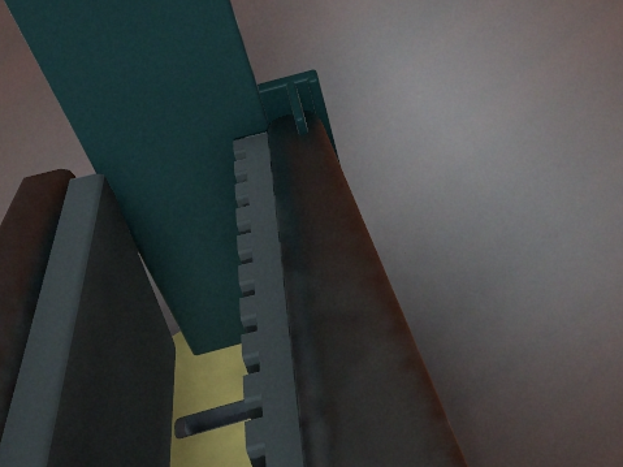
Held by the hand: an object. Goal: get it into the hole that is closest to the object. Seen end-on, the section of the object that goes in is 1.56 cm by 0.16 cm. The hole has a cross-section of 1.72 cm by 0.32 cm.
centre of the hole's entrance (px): [254, 407]
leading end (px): [261, 334]
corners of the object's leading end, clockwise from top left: [192, 346], [329, 310], [331, 321], [193, 358]
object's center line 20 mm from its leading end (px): [211, 213]
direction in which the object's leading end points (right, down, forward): [0.14, 0.58, 0.80]
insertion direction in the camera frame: [0.20, 0.75, 0.63]
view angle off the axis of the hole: 48 degrees
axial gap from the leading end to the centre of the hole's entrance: 12.5 mm
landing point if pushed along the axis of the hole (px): [290, 412]
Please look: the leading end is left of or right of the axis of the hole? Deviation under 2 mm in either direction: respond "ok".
right
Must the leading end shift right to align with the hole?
no
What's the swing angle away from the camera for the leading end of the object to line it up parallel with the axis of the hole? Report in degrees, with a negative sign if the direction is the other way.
-14
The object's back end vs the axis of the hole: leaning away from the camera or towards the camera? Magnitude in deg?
14 degrees towards
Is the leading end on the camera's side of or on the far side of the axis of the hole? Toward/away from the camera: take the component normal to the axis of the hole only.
camera's side
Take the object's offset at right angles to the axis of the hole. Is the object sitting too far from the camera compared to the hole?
No
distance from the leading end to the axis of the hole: 5.0 mm
